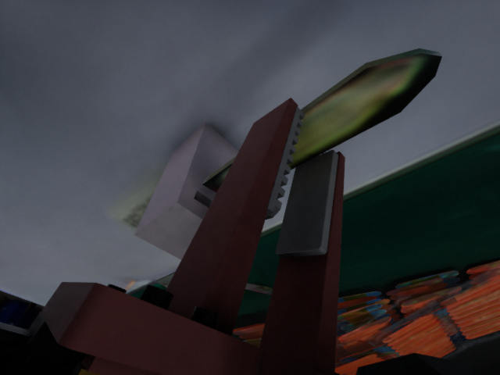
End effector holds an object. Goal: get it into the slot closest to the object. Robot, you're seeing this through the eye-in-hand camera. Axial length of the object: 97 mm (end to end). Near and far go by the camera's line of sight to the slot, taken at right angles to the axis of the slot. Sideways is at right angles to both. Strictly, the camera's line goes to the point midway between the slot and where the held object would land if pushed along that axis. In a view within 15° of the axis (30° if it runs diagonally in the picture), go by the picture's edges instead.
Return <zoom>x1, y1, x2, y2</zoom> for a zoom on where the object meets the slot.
<zoom>120, 40, 340, 260</zoom>
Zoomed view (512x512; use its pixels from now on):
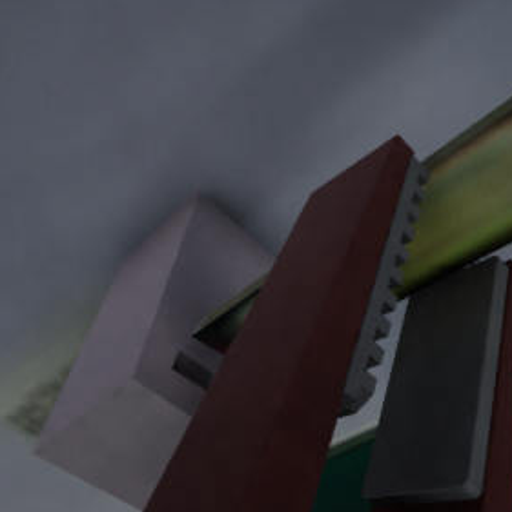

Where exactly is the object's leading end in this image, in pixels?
(227, 351)

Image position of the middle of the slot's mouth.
(210, 383)

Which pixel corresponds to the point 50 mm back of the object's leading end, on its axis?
(414, 234)

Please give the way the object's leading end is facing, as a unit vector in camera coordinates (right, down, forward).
[-0.68, 0.39, 0.62]

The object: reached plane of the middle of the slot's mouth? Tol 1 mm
no

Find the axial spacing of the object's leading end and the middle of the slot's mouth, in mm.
8.6 mm

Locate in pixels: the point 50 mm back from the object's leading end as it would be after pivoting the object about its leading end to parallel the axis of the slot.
(421, 215)

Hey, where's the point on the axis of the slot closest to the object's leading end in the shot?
(236, 365)

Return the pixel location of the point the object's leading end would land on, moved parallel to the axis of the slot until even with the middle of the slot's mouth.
(201, 369)

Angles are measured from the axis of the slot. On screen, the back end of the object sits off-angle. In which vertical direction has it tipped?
Down

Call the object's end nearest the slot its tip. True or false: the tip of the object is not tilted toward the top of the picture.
False

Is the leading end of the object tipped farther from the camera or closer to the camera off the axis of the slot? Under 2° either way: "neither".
farther

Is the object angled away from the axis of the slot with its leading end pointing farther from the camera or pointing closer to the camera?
farther

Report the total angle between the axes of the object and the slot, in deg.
10°
